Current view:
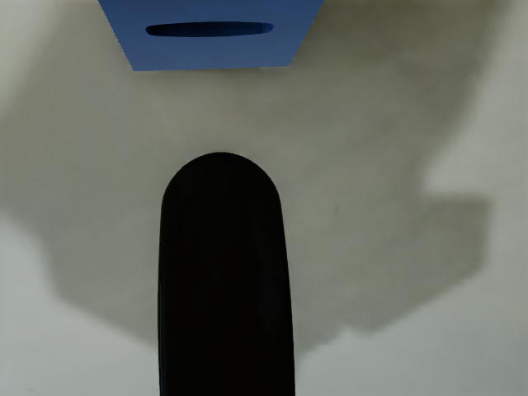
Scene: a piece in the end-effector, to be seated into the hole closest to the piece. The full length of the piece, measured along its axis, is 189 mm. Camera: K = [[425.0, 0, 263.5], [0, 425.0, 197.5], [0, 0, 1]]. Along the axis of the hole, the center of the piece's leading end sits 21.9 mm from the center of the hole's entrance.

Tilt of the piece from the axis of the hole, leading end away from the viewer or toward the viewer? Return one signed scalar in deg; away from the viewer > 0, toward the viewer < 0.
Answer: +21
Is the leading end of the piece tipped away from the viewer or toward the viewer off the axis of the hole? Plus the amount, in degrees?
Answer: away, 21°
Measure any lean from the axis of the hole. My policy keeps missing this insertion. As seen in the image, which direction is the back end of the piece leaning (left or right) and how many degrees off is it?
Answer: Left, 3 degrees
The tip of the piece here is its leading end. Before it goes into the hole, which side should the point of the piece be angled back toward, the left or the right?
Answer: It should be angled back toward the left.
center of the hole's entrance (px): (210, 29)
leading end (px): (221, 154)
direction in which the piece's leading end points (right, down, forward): [-0.06, -0.92, 0.40]
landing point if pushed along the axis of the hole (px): (211, 29)
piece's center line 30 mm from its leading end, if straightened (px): (234, 331)
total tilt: 21°
